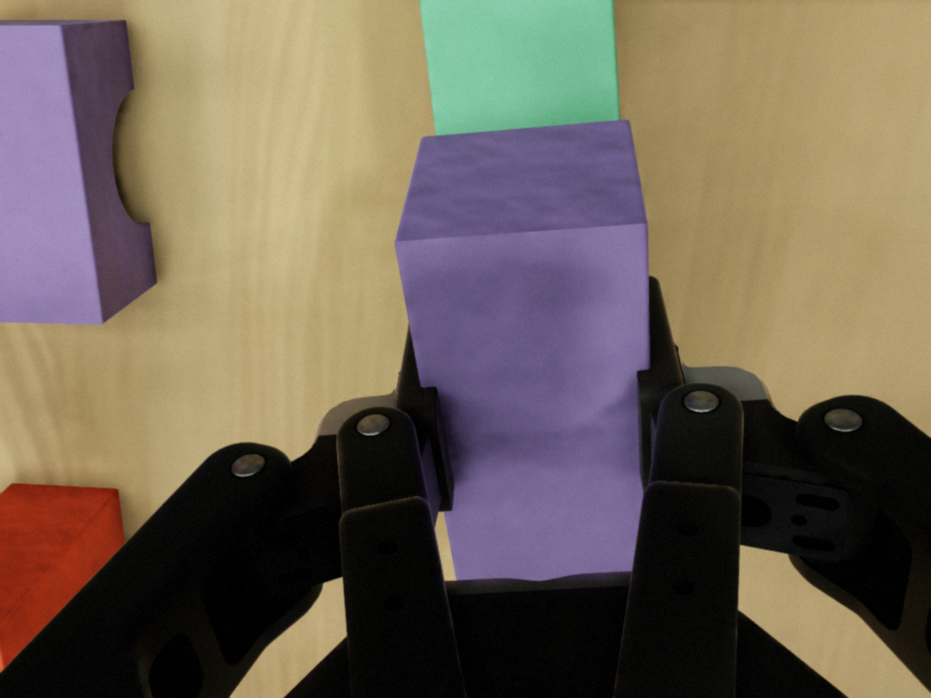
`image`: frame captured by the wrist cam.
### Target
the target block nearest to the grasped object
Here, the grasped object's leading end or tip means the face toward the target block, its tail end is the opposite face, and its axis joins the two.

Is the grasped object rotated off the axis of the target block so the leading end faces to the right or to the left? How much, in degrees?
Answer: Left, 2°
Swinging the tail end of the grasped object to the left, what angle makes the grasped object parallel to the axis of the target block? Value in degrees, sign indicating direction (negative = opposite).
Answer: 2
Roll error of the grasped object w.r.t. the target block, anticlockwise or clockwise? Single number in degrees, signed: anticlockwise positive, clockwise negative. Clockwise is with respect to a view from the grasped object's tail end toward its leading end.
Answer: -1
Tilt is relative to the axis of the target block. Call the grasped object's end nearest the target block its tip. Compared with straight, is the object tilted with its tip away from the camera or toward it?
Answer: It's tilted with its tip toward the camera.
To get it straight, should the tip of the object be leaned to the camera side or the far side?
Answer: Lean it 15° to the far side.
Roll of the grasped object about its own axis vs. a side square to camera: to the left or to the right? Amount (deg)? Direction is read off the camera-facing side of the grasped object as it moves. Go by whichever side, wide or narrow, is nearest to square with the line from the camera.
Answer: Left, 5°
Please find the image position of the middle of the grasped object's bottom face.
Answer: [539, 305]
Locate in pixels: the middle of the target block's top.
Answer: [541, 286]
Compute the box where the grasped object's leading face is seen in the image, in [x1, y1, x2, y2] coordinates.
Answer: [419, 119, 638, 452]
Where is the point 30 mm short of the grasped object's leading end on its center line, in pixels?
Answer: [538, 401]
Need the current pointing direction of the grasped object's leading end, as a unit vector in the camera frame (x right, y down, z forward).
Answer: [0.07, -0.58, 0.81]
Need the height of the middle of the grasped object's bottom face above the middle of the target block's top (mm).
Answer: 12.6 mm
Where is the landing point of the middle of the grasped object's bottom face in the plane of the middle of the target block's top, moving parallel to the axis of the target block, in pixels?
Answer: [540, 287]
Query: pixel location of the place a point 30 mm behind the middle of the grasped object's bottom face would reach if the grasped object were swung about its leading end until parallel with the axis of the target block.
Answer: [536, 360]
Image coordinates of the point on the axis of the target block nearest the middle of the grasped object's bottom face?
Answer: [540, 305]
